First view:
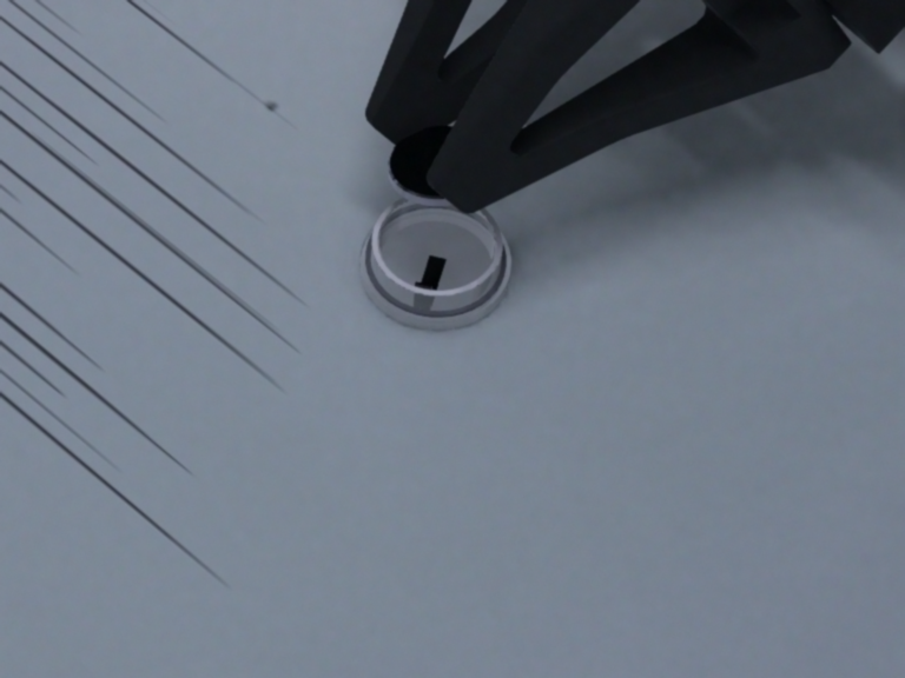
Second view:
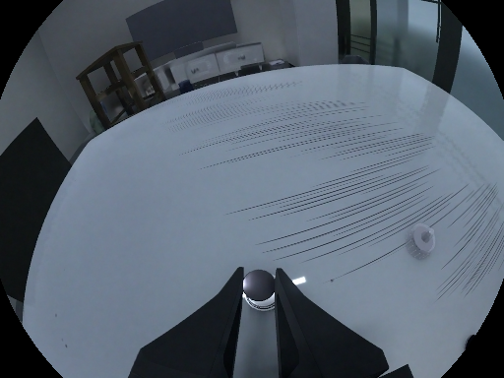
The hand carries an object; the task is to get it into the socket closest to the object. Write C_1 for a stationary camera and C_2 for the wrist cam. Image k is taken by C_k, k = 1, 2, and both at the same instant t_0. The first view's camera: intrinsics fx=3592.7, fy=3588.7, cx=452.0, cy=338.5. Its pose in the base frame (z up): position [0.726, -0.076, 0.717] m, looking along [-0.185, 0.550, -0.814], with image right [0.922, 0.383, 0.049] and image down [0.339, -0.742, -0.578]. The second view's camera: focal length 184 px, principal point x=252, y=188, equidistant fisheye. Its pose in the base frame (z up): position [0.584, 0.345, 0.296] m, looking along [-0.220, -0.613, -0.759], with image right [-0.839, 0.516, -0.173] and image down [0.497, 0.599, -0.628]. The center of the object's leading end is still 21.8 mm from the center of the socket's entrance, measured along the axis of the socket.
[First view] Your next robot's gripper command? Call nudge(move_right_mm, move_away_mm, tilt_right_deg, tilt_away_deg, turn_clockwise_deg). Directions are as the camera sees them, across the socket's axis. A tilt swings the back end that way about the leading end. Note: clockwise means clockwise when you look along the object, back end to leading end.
nudge(0.2, -0.1, 6, -8, 0)
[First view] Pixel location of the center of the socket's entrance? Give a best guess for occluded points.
x=437, y=242
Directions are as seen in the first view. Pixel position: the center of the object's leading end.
x=441, y=172
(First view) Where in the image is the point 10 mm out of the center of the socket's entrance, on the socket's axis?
x=439, y=211
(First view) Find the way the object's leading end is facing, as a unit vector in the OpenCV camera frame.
[0.06, 0.69, 0.72]
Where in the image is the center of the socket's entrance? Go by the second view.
x=262, y=290
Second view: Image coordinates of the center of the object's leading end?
x=259, y=285
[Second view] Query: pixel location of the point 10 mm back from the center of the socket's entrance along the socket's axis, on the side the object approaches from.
x=261, y=288
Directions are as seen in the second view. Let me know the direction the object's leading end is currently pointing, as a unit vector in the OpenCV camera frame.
[0.00, 0.64, 0.77]
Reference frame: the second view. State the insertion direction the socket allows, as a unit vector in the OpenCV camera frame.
[0.17, 0.63, 0.76]
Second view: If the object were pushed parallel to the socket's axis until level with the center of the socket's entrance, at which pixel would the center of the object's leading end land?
x=263, y=290
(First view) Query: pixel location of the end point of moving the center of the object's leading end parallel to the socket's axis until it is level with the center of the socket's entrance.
x=436, y=242
